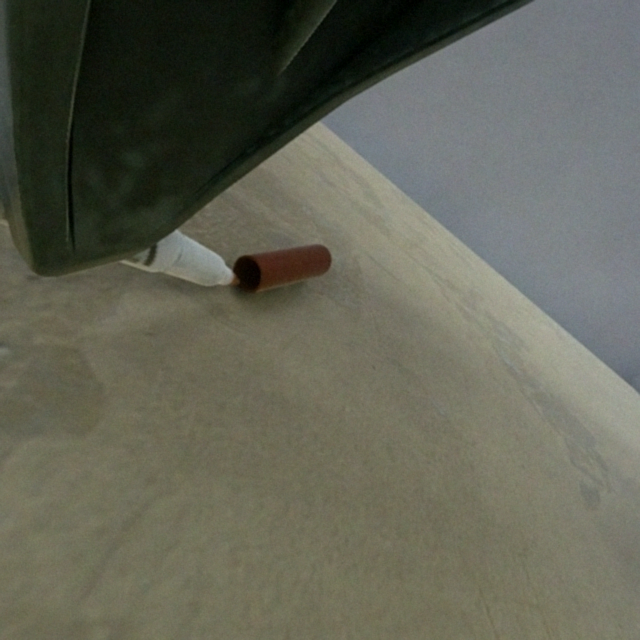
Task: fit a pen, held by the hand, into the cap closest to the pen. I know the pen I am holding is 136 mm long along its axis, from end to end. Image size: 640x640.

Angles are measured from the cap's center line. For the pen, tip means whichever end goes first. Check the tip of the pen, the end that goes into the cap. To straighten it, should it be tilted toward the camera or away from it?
Toward the camera
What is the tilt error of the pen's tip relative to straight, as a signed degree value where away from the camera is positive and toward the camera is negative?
+20°
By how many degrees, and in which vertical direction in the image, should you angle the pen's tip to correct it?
16° up
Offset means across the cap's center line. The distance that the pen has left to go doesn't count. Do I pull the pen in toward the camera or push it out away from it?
Pull it in toward the camera, 1.0 mm.
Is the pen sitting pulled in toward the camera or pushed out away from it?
Pushed out away from the camera, 1.0 mm.
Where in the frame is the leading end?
[237, 281]
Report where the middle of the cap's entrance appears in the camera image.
[247, 274]
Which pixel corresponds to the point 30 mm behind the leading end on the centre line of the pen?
[176, 254]
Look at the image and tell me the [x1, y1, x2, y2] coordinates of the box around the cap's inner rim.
[234, 257, 260, 290]
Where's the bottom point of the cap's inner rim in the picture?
[251, 290]
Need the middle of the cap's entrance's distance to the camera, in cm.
11.4 cm
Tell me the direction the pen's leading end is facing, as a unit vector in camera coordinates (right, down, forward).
[0.21, 0.09, 0.97]
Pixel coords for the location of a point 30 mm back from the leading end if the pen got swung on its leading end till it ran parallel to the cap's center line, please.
[144, 302]
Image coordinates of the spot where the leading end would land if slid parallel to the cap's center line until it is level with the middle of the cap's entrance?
[246, 280]
